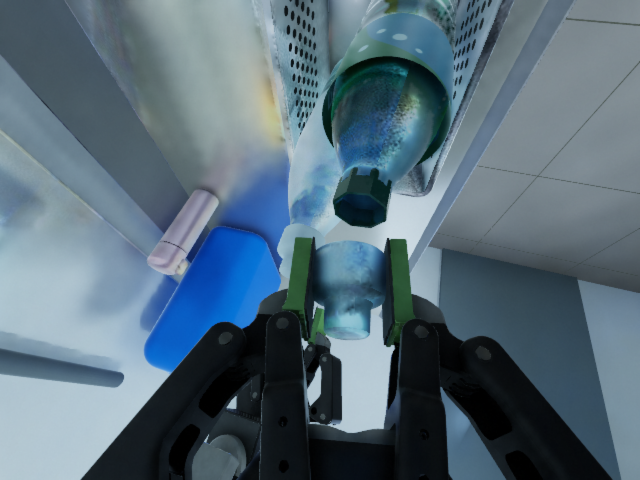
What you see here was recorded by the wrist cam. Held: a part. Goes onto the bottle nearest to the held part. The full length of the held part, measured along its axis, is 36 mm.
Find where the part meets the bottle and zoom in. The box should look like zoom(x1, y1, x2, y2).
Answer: zoom(240, 170, 450, 380)
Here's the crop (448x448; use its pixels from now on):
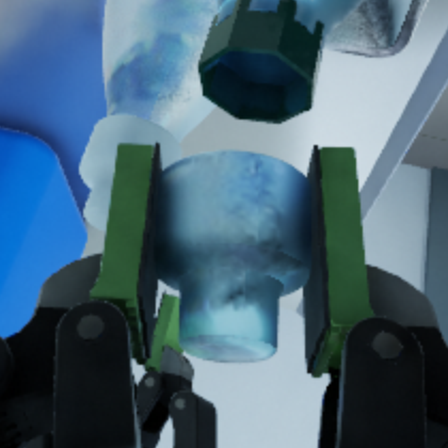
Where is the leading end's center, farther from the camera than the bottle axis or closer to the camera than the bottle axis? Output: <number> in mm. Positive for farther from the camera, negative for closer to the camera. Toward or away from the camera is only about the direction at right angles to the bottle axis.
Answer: 3.9
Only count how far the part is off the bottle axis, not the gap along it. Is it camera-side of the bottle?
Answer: No.
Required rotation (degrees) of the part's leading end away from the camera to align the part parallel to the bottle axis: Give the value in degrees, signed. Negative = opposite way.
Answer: -0.9
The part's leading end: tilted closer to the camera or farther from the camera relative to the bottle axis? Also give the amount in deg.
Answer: Farther, 0.9°
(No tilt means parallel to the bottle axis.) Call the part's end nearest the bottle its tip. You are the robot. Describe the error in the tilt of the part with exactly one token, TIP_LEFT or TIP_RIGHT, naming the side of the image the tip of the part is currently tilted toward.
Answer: TIP_LEFT
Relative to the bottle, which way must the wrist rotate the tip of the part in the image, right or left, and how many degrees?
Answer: Right, 11.0 degrees
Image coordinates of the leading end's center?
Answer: (232, 188)
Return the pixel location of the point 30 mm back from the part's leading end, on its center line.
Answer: (228, 322)
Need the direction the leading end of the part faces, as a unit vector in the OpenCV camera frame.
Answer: [0.09, -0.84, 0.53]
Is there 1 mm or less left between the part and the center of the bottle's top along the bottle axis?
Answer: No
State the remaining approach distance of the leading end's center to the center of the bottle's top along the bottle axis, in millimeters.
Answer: 26.1 mm
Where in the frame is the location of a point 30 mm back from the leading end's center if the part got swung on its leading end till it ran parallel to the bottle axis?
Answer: (199, 317)
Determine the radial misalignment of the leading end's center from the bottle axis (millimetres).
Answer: 4.0 mm
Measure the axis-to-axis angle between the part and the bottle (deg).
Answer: 11.0°
